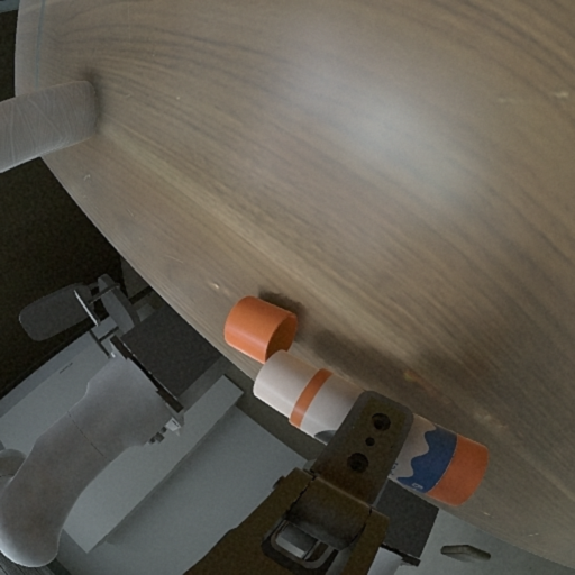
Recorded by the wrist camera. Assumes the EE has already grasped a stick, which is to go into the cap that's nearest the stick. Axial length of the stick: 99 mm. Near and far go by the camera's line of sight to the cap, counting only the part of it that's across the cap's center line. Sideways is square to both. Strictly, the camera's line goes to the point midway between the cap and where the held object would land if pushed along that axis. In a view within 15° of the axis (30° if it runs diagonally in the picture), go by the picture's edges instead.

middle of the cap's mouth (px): (282, 340)
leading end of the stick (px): (270, 373)
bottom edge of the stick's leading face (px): (256, 396)
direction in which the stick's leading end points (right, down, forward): [-0.82, -0.38, 0.44]
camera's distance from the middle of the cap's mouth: 13.6 cm
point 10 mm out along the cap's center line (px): (300, 349)
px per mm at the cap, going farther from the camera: 0.8
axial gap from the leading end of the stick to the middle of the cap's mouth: 3.4 mm
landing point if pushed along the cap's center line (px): (264, 370)

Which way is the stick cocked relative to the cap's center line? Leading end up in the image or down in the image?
up
